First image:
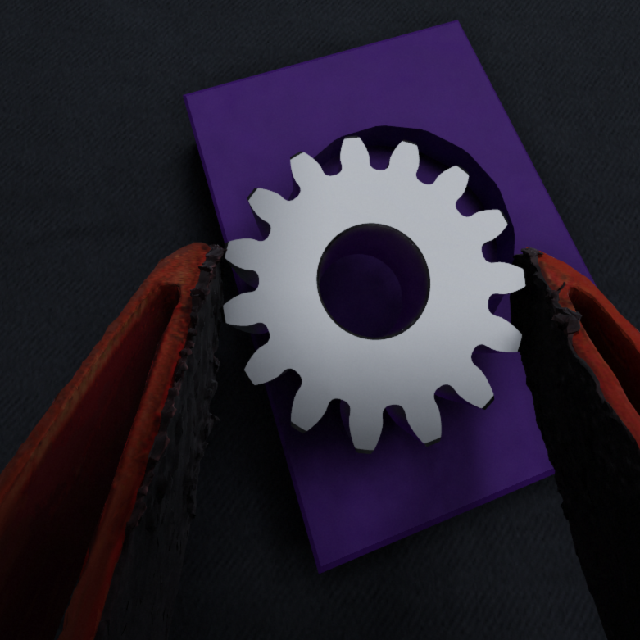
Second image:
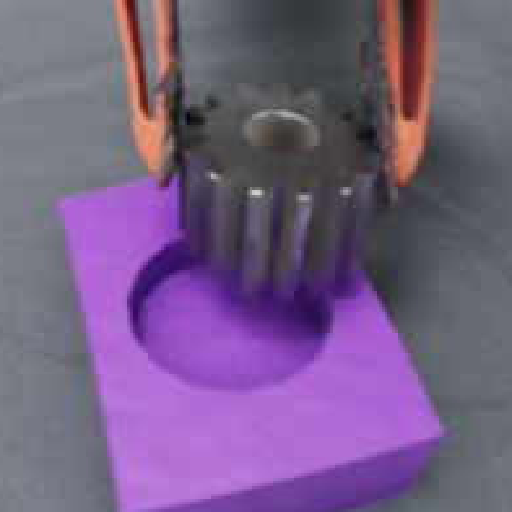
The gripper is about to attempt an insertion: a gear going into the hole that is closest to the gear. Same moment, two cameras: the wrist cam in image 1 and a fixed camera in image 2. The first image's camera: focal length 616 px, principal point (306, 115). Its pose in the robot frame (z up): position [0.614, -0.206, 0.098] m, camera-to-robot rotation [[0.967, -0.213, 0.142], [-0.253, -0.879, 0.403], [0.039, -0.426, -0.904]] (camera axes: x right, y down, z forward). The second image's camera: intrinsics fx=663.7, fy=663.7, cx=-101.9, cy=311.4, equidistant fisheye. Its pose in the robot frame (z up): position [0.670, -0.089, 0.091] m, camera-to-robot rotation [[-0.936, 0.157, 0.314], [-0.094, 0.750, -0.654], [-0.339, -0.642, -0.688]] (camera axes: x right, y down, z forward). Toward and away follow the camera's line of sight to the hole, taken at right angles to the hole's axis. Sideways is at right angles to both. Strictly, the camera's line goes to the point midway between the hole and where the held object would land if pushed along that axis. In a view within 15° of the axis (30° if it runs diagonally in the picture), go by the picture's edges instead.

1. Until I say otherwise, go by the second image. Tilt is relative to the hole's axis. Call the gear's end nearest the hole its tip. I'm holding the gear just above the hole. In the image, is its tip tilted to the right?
No
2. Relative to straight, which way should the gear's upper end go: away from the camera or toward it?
Its upper end should go toward the camera.
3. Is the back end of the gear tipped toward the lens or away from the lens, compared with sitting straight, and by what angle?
Away from the lens, 4°
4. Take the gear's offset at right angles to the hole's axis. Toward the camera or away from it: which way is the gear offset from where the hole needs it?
Away
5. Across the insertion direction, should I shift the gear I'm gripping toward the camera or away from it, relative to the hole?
I should shift it toward the camera.
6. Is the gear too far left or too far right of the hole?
right
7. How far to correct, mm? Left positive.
8 mm
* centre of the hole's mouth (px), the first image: (399, 231)
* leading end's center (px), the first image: (359, 297)
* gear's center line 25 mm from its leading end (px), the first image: (372, 280)
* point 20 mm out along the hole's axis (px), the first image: (420, 201)
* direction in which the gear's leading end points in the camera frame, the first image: [0.01, 0.37, 0.93]
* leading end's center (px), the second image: (272, 232)
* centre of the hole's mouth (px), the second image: (230, 301)
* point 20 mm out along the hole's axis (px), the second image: (232, 233)
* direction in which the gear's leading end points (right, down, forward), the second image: [0.28, 0.68, 0.67]
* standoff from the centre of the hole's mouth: 8 mm
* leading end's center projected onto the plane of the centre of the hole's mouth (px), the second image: (270, 256)
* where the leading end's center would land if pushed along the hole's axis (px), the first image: (354, 303)
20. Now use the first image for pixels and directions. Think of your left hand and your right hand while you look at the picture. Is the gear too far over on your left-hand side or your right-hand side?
It's too far over on the left-hand side.
